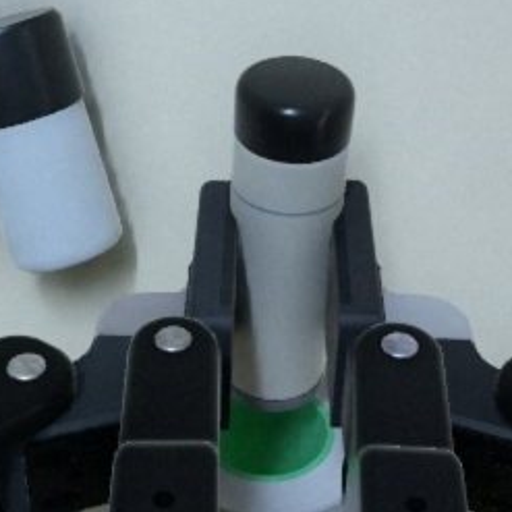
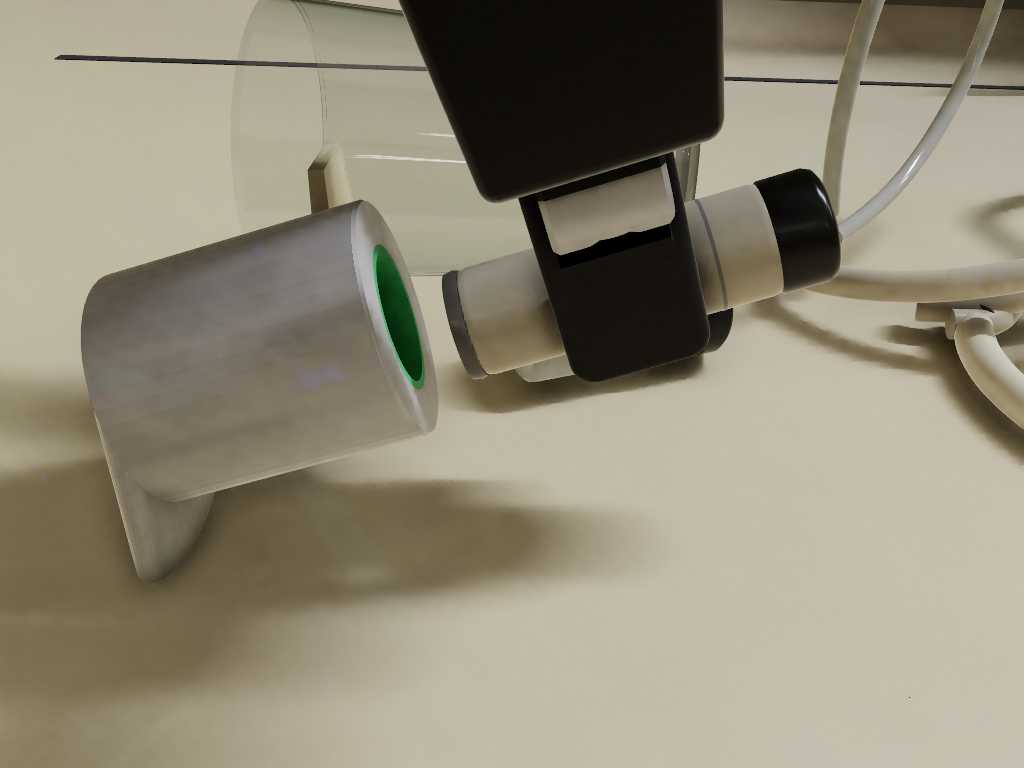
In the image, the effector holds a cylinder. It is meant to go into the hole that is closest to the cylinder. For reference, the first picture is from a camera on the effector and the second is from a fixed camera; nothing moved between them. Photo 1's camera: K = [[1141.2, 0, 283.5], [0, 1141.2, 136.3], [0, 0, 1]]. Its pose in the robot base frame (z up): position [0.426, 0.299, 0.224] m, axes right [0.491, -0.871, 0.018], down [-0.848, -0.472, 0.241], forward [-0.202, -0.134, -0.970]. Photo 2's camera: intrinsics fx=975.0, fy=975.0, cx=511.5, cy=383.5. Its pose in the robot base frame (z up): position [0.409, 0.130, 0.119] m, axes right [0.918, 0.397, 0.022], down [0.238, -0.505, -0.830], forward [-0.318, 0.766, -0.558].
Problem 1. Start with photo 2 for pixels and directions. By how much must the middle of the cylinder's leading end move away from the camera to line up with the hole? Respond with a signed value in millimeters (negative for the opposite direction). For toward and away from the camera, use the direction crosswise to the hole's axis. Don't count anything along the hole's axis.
-1.7
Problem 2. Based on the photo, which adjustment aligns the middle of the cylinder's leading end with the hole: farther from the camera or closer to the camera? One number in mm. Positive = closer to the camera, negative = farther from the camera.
1.7
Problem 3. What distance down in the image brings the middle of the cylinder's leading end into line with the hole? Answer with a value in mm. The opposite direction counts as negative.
-4.1
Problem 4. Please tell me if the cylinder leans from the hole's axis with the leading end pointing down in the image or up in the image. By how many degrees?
1 degree down
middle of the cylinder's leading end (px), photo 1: [272, 375]
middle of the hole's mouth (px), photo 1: [266, 428]
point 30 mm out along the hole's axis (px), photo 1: [275, 297]
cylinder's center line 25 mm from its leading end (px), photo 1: [281, 265]
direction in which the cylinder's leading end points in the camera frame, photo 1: [-0.07, 0.84, 0.53]
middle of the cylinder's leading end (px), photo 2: [458, 327]
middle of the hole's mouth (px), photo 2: [400, 317]
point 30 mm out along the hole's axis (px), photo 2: [578, 267]
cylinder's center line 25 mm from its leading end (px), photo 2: [606, 284]
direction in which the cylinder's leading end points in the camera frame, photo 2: [-0.96, 0.26, 0.13]
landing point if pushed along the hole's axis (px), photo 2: [409, 340]
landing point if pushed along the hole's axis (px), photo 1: [269, 410]
